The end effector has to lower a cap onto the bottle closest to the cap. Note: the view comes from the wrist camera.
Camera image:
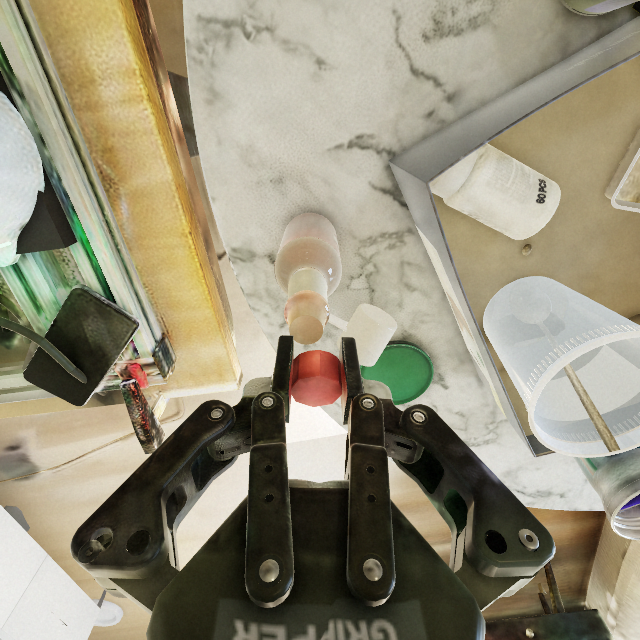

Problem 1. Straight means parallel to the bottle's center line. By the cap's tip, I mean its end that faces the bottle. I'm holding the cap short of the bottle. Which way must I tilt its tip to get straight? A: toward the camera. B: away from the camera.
B
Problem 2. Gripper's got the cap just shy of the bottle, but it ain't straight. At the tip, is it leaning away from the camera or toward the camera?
Toward
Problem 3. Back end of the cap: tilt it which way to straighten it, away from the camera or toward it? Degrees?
Toward the camera, 15°
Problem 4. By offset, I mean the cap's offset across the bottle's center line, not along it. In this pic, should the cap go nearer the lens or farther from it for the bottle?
Nearer
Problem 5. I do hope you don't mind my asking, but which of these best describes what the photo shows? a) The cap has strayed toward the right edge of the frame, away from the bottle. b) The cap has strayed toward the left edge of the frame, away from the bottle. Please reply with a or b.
a
